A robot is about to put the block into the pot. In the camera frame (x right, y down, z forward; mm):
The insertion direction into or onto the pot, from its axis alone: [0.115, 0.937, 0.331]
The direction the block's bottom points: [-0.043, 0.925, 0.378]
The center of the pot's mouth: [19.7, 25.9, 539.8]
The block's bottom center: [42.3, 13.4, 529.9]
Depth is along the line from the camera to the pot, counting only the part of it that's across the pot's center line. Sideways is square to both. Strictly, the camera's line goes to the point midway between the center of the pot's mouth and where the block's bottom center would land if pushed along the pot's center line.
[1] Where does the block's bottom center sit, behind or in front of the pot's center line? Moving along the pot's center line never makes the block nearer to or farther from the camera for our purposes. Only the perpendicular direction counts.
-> in front
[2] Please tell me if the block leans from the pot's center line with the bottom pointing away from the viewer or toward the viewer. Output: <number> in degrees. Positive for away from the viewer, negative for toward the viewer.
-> 2.7
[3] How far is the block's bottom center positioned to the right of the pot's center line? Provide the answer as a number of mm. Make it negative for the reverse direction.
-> 24.3
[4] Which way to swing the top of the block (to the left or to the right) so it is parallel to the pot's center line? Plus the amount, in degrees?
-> left, 9.1 deg
